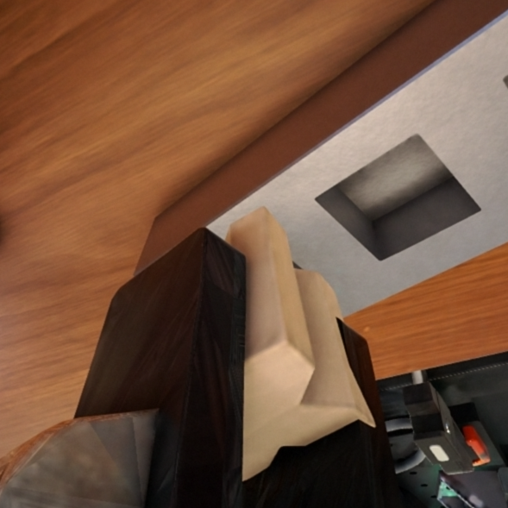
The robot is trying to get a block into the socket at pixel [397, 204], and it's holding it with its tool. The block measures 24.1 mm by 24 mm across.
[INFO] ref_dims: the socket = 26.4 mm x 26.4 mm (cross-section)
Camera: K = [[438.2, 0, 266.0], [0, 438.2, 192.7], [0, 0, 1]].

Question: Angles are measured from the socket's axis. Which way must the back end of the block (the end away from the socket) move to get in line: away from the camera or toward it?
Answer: Away from the camera
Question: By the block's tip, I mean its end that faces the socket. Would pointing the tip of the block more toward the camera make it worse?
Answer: No
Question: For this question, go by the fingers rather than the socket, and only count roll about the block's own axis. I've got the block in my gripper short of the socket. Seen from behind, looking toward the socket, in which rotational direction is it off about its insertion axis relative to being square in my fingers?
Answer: Clockwise
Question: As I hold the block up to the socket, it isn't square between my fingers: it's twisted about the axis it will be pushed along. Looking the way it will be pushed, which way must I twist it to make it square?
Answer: Counterclockwise
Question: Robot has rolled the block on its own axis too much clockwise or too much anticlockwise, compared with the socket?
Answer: clockwise
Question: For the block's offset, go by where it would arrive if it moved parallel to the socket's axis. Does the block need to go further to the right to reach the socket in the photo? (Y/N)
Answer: Y
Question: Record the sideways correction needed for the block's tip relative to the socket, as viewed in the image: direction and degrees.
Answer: Right, 9°
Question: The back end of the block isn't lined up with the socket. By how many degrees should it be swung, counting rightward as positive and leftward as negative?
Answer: -9°
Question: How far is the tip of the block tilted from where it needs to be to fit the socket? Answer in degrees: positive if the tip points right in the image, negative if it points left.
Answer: -9°
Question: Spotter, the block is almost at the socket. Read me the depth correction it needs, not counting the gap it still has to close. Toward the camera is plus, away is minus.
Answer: -7.9 mm
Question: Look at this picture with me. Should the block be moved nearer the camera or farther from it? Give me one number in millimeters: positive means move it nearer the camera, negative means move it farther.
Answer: -7.9 mm
